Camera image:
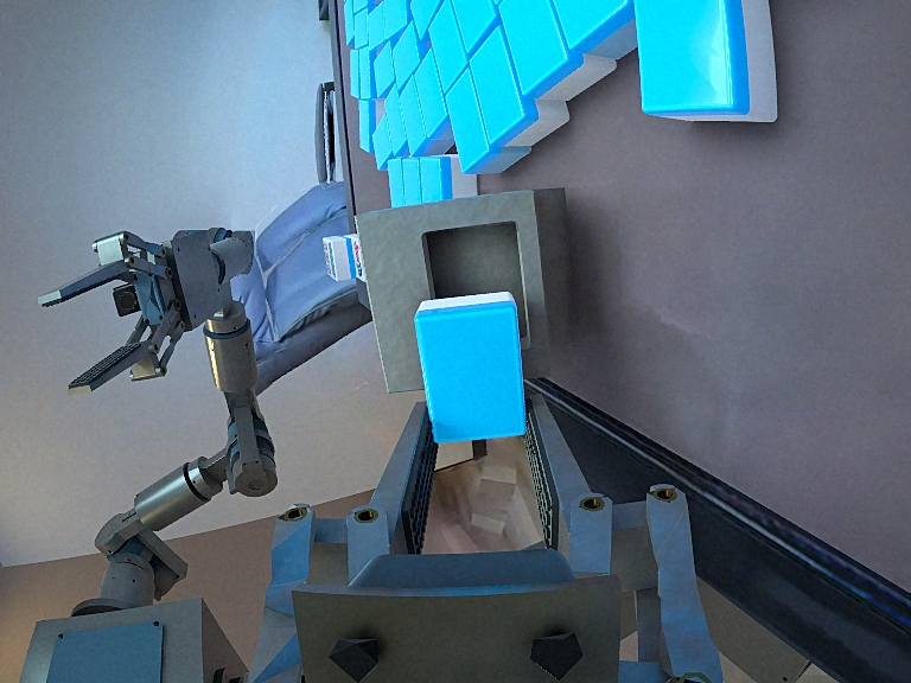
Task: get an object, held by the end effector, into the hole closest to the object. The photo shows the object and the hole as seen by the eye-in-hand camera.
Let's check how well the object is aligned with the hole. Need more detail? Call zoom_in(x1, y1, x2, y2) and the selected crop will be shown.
zoom_in(230, 130, 690, 590)
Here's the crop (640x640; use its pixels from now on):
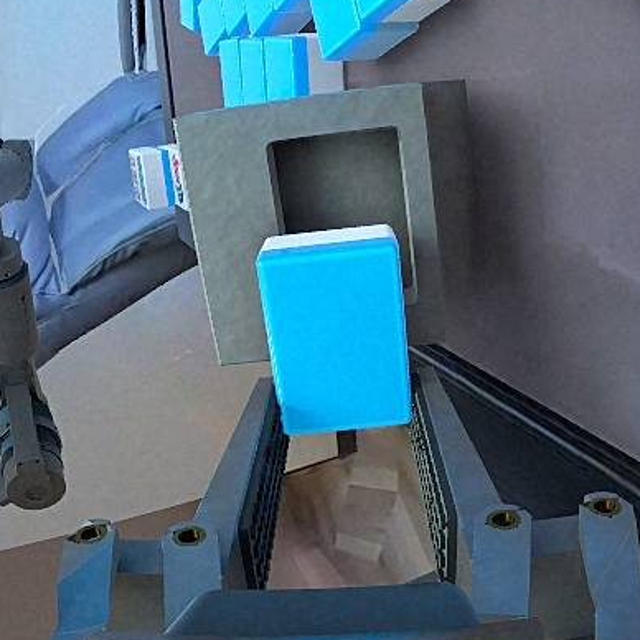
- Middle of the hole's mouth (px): (344, 224)
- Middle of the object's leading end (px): (337, 315)
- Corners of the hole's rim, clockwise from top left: (264, 142), (399, 124), (418, 303), (292, 317)
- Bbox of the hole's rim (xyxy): [264, 124, 418, 317]
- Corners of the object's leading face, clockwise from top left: (263, 237), (391, 222), (405, 387), (287, 399)
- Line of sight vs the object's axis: 19°
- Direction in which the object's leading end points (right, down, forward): [0.03, -0.29, 0.96]

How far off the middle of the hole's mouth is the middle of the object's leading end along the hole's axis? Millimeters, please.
Can't tell exactly from nearly end-on: roughly 0 to 15 mm. A look from the side would settle it.
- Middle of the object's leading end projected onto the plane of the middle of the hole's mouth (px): (337, 312)

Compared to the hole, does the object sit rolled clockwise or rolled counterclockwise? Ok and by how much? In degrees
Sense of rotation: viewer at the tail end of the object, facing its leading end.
Clockwise, 1°

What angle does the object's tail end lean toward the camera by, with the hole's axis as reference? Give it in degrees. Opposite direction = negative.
2

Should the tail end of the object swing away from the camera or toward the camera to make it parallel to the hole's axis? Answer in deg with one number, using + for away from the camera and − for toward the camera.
2

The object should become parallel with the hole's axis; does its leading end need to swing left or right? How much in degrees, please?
Right, 1°

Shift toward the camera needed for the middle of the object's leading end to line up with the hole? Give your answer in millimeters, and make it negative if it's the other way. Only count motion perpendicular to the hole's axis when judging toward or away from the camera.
26.7

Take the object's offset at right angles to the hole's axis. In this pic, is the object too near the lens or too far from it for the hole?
Too far
